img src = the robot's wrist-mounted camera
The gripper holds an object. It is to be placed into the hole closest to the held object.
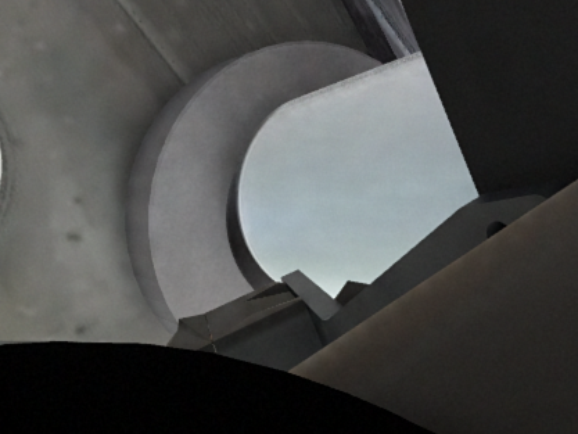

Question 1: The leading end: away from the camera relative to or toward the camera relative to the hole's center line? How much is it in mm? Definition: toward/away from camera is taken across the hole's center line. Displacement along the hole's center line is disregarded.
1.5 mm toward
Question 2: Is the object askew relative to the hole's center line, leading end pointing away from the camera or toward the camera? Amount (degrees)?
0 deg
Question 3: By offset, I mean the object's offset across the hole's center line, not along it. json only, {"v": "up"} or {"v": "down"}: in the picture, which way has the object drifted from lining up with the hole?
{"v": "up"}
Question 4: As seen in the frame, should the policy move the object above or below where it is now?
Below
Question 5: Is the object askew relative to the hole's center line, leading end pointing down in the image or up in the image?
down
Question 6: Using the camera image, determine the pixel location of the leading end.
(326, 193)
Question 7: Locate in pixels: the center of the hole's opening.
(319, 211)
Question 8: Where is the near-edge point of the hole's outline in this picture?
(225, 208)
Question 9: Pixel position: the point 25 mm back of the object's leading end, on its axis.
(361, 188)
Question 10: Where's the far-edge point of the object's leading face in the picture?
(410, 197)
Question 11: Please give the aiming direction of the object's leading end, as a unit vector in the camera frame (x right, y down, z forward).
[-0.52, 0.20, 0.83]
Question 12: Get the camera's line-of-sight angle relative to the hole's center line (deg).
28
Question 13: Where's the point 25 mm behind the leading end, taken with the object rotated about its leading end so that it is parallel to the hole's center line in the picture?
(361, 194)
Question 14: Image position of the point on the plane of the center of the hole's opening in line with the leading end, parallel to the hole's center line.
(316, 193)
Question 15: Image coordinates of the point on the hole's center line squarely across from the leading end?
(329, 211)
